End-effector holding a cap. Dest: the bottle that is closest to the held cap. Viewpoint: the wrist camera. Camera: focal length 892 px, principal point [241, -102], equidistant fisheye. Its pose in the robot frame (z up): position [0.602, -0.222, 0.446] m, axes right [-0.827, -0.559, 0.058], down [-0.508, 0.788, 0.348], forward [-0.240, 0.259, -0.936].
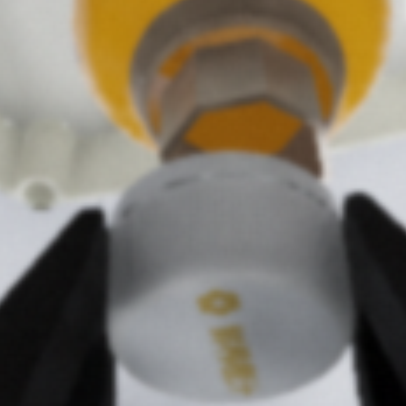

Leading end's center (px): [225, 231]
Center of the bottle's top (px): [247, 166]
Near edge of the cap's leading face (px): [217, 149]
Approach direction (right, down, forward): [-0.06, -0.35, 0.94]
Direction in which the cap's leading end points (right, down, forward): [-0.05, -0.46, 0.88]
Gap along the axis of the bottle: 12.1 mm
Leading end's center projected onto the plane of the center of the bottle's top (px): [222, 177]
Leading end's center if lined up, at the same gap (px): [253, 220]
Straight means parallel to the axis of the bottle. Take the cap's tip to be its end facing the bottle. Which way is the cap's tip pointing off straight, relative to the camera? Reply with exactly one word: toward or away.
toward
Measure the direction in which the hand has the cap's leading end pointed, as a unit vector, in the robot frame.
[0.07, -0.11, -0.99]
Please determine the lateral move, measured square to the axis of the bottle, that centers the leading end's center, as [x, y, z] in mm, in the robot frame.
[-2.0, -3.6, 0.0]
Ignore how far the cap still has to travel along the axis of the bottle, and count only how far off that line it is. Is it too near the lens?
No
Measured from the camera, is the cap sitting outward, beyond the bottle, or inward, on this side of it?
Outward
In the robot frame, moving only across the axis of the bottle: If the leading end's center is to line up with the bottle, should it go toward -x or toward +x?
-x
